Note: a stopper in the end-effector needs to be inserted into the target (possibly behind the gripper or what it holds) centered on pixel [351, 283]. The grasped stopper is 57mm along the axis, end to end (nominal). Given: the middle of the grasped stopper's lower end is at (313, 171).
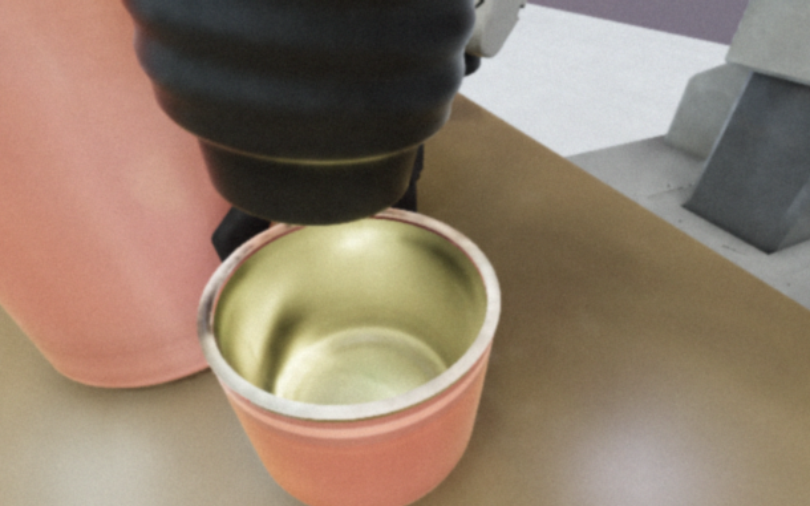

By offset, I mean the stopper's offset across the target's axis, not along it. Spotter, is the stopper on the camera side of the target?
Yes
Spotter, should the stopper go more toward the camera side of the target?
No
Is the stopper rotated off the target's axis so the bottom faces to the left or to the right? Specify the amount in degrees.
Left, 7.1°
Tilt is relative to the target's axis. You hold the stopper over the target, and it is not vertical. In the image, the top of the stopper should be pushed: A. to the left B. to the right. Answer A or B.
A
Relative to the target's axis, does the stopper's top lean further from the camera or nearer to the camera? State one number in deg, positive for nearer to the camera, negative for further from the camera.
3.9
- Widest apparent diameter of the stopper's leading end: 199 px
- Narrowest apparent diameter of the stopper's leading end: 101 px
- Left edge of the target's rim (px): (210, 303)
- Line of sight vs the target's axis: 48.4°
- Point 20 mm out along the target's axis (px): (342, 203)
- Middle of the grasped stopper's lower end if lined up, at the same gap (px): (337, 161)
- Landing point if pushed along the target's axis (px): (333, 295)
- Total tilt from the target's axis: 8.1°
